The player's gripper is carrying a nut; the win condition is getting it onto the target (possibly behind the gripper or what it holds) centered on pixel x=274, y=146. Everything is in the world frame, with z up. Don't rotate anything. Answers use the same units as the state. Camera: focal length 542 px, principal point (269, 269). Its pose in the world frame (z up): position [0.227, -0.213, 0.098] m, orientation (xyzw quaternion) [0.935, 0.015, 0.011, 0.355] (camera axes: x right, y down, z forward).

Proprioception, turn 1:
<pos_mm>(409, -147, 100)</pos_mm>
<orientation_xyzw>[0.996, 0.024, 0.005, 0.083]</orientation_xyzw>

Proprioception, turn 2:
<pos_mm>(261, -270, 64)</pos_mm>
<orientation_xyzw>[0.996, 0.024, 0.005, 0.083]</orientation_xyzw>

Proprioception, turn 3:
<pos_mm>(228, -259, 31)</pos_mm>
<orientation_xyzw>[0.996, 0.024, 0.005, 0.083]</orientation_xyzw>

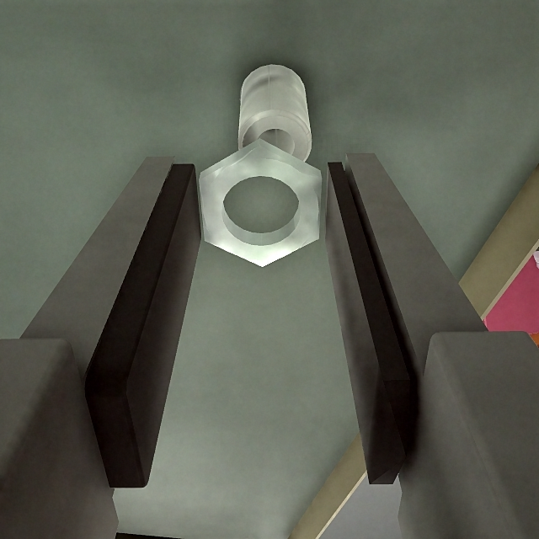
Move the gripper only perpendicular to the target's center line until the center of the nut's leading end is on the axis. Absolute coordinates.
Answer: (230, -253, 31)
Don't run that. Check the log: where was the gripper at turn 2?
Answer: (261, -270, 64)
